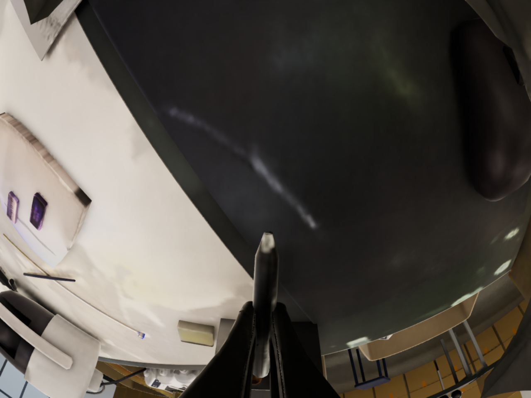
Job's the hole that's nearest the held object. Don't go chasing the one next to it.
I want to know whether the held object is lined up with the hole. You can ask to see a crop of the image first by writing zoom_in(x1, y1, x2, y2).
zoom_in(220, 298, 320, 398)
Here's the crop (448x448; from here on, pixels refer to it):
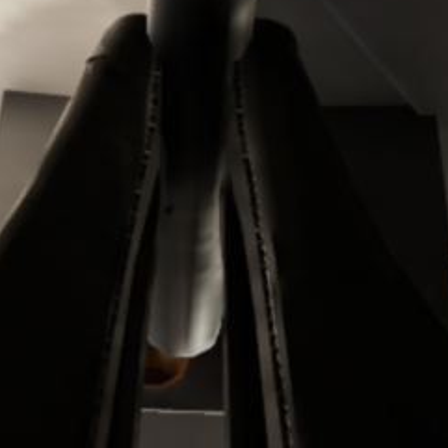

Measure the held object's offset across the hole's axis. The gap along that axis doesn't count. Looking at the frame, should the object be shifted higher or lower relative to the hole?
Higher

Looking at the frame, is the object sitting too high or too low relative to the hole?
Too low

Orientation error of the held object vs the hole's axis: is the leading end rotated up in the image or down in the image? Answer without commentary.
down
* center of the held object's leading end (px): (181, 326)
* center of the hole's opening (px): (150, 355)
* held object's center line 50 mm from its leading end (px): (197, 83)
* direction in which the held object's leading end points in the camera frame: [-0.04, 0.94, 0.34]
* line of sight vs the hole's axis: 15.1 degrees
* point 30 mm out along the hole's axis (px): (152, 300)
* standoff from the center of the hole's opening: 35.4 mm
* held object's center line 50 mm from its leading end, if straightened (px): (199, 169)
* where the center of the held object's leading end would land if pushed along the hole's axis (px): (174, 386)
